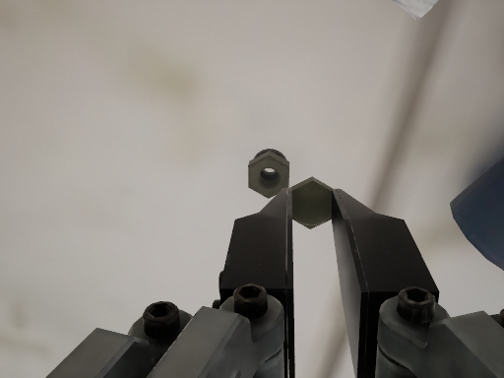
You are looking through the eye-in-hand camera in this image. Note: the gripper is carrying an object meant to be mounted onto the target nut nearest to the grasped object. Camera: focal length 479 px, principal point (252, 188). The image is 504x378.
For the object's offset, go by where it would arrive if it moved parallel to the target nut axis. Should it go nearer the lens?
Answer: No
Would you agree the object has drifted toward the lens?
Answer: Yes
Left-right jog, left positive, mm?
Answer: 13.5 mm
